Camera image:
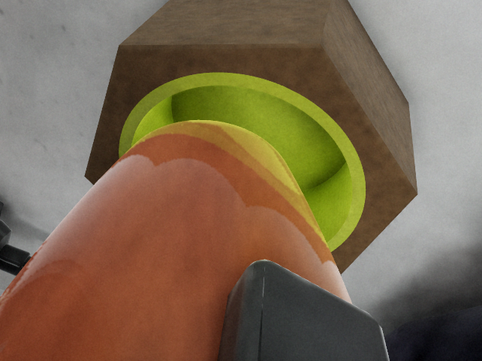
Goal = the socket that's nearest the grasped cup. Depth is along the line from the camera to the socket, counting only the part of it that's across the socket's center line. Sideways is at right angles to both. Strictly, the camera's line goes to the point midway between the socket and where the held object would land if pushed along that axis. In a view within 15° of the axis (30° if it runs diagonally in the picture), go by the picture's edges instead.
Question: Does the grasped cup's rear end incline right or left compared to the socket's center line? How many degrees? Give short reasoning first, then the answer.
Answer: Leading end at [207, 190]
30 mm back along its center line: [195, 277]
If it were straight, that would be at [168, 275]
The difference has a component of 24.9 px right
At about 4.32 px/mm, that's 24.9 / 4.32 = 5.8 mm
Its rear end leans asin(5.8 / 30) = 11° that way, so its leading end points left
Answer: 11 deg right

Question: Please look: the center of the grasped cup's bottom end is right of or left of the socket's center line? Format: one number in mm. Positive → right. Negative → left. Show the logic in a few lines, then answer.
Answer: Leading end at [207, 190], socket at [238, 185]
Gap along the axis ≈ 10.8 mm
Pushed straight in, it lands at [217, 167]
Its miss has a component of 25.7 px left
Scale that way ≈ 3.28 px/mm
Offset = 25.7 / 3.28 = 7.8 mm
Answer: -7.8

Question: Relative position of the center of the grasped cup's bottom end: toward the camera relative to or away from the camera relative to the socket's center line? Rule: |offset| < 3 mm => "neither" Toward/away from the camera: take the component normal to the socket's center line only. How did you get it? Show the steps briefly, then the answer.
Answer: Leading end at [207, 190], socket at [238, 185]
Gap along the axis ≈ 10.8 mm
Pushed straight in, it lands at [217, 167]
Its miss has a component of 9.4 px toward the camera
Scale that way ≈ 2.42 px/mm
Offset = 9.4 / 2.42 = 3.9 mm
Answer: toward

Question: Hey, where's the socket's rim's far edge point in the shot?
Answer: [208, 251]
